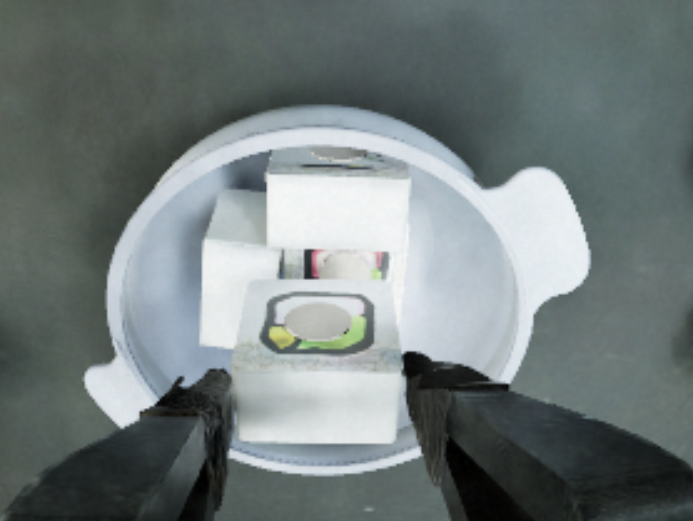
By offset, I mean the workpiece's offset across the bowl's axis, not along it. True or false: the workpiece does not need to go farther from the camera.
False

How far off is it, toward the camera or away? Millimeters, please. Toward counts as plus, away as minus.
+8 mm

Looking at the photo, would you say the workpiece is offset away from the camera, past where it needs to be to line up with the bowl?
No
